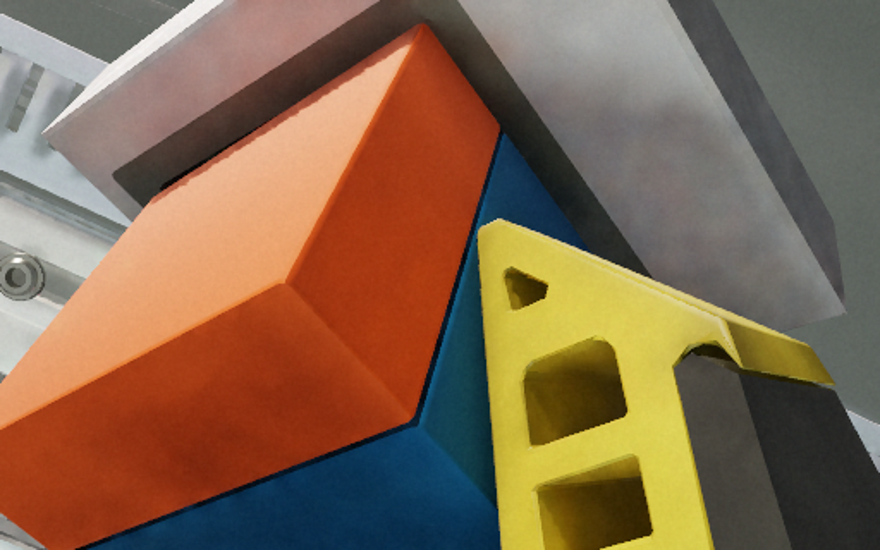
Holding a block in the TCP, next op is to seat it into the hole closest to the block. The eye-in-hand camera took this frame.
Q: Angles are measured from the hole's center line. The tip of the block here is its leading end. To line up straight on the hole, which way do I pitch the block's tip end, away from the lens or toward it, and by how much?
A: Toward the lens, 5°
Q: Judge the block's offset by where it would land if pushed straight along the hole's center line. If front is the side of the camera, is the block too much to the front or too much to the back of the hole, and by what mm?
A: Too much to the front, 2.7 mm.
